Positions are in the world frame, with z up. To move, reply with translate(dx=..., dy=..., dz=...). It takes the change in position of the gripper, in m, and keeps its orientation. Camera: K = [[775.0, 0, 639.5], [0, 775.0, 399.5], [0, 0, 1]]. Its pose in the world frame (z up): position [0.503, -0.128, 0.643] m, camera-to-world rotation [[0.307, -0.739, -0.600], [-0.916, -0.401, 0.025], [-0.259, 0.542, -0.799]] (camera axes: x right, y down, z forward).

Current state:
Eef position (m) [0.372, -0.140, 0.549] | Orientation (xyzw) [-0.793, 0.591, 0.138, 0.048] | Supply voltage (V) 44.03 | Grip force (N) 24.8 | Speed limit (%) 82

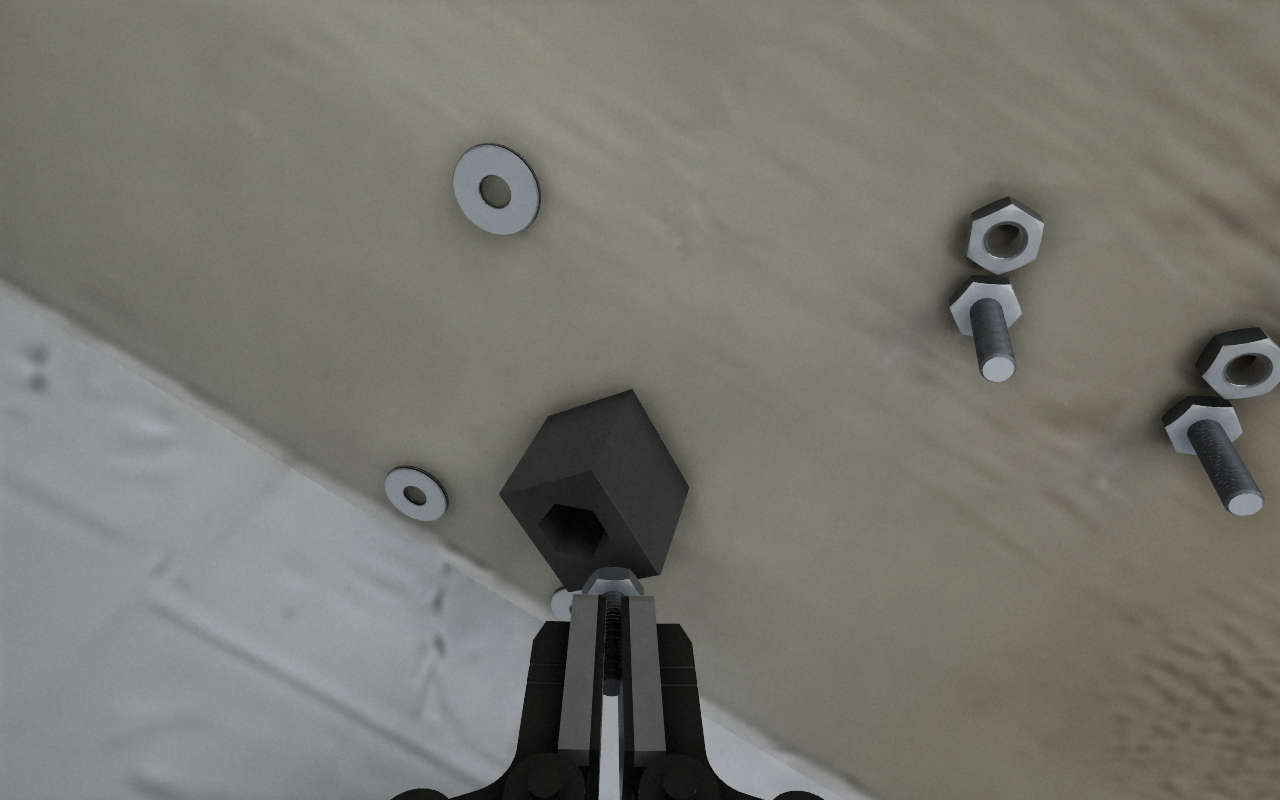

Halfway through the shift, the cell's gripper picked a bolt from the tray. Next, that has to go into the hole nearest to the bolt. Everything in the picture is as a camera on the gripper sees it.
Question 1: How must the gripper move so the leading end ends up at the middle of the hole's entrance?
translate(dx=0.000, dy=0.013, dz=-0.010)
